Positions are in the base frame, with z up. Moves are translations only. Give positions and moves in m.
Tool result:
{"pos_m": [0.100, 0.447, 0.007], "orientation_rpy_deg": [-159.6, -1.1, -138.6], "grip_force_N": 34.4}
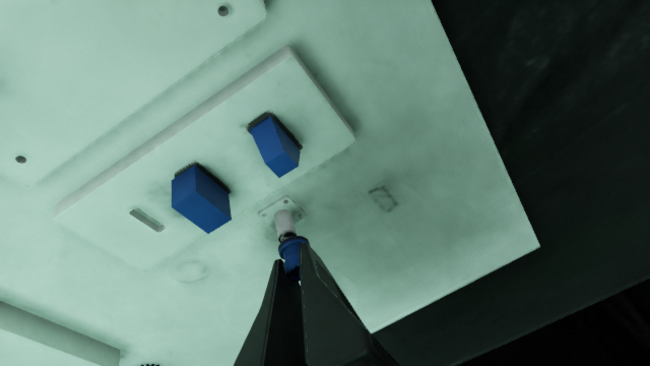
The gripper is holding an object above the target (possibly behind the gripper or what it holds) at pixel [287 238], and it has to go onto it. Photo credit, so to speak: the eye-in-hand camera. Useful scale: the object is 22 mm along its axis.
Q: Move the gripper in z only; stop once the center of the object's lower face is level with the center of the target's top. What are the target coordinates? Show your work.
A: Now at [0.100, 0.447, 0.007]
Move by [0.000, 0.000, -0.003]
x: 0.100 + 0.000 = 0.100
y: 0.447 + 0.000 = 0.447
z: 0.007 - 0.003 = 0.004
Answer: [0.100, 0.447, 0.004]
